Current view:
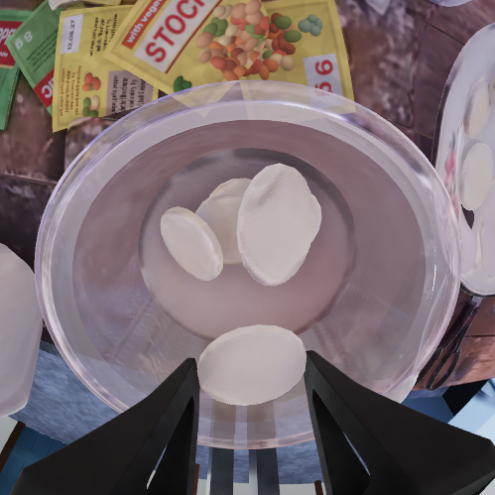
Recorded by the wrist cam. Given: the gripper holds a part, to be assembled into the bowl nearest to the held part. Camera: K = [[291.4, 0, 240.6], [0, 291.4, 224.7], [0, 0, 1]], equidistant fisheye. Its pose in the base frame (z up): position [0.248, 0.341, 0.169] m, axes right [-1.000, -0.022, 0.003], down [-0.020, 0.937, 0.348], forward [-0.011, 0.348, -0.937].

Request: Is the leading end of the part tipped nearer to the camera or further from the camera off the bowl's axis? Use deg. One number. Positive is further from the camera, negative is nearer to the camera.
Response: 4
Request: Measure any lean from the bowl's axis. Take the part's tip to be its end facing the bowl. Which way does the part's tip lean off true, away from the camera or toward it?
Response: Away
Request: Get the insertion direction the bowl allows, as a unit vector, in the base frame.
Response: [0.00, 0.00, -1.00]
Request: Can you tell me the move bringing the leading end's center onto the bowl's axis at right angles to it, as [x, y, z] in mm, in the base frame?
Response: [-0.6, -8.9, 0.0]
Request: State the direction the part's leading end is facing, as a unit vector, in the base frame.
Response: [0.00, 0.06, -1.00]
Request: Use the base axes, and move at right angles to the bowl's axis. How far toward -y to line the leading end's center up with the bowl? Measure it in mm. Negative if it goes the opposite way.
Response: 8.9
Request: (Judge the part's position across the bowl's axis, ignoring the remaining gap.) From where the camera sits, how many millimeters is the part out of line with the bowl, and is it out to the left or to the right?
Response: 1.3 mm, to the left
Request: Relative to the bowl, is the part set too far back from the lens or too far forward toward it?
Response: Too far back from the lens, 8.8 mm.
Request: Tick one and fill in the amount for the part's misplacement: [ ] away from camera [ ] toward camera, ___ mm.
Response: Away from camera, 8.8 mm
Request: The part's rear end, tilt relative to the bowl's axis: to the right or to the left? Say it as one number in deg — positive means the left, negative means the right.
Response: 0
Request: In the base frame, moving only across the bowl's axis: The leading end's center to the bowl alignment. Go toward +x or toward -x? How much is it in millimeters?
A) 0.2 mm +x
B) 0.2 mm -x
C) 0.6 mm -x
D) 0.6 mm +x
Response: C
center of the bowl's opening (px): (253, 346)
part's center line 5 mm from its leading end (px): (251, 373)
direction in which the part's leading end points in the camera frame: [-0.01, -0.29, 0.96]
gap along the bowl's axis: 1.7 mm
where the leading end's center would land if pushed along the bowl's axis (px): (251, 361)
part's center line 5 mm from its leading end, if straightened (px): (251, 374)
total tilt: 4 degrees
